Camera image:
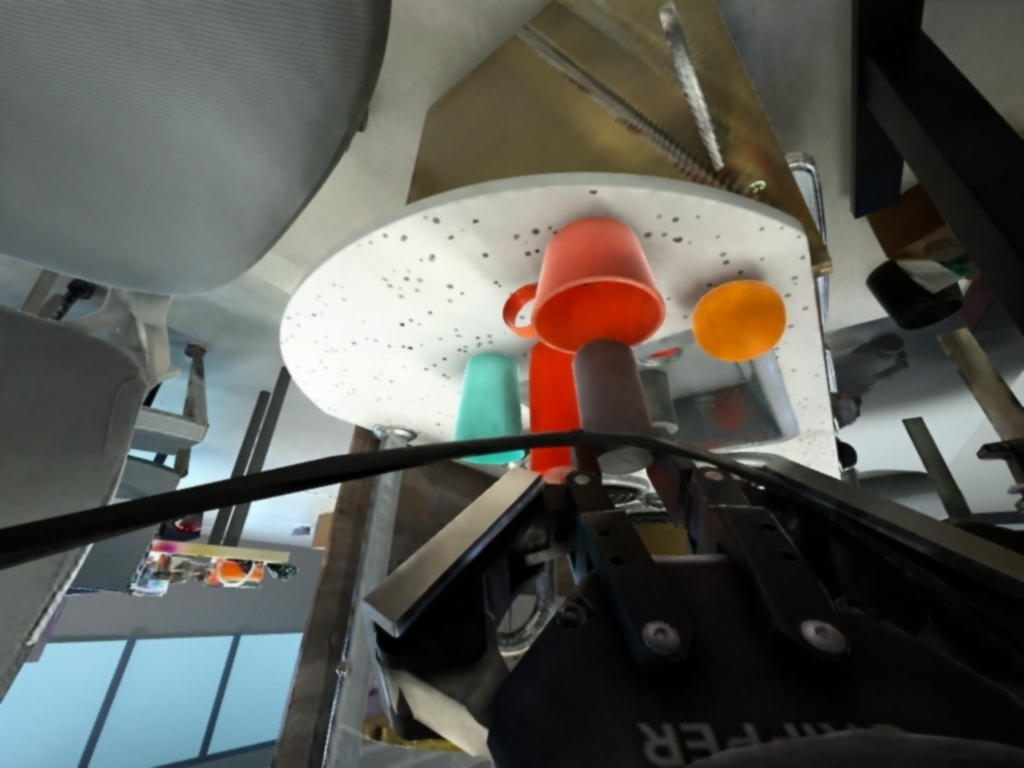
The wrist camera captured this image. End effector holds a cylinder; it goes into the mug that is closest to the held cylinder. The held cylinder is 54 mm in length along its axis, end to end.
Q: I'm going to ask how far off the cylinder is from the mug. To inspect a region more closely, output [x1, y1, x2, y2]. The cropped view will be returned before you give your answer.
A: [430, 240, 720, 530]
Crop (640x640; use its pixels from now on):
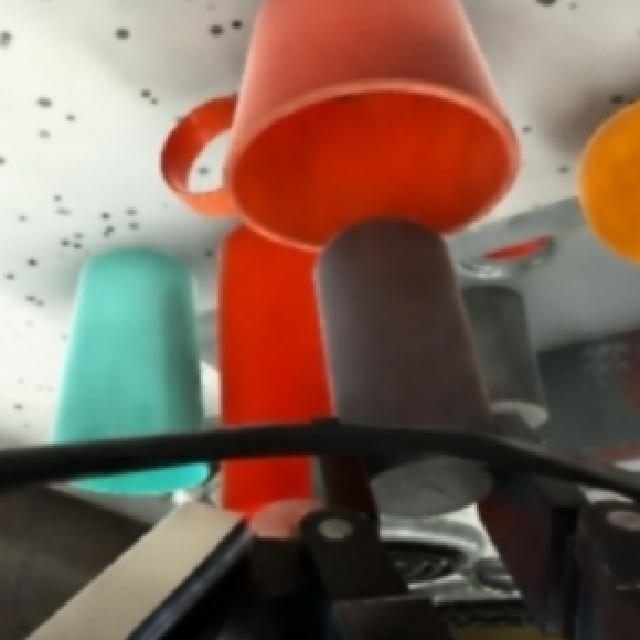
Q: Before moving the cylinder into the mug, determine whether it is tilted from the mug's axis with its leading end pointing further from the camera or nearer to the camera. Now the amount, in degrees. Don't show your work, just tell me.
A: Further, 9°
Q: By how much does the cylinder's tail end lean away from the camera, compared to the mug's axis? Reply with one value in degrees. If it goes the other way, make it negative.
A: -9
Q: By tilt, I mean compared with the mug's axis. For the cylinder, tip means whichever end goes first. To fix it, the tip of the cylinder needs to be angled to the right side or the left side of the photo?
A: It needs to be angled to the right side.
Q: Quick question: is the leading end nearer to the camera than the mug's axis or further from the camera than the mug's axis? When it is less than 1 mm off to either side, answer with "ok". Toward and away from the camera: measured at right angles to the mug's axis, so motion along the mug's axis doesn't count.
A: Further
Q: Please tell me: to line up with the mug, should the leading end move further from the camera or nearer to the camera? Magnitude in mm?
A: Nearer, 12 mm
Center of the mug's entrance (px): (367, 180)
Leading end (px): (378, 253)
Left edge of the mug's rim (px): (234, 194)
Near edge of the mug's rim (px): (359, 90)
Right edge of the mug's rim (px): (508, 165)
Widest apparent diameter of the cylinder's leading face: 122 px
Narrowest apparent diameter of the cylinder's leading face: 77 px
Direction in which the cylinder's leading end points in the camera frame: [-0.02, -0.79, 0.61]
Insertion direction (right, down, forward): [0.03, -0.89, 0.46]
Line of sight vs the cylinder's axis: 50°
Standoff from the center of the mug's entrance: 10 mm
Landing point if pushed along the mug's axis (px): (375, 214)
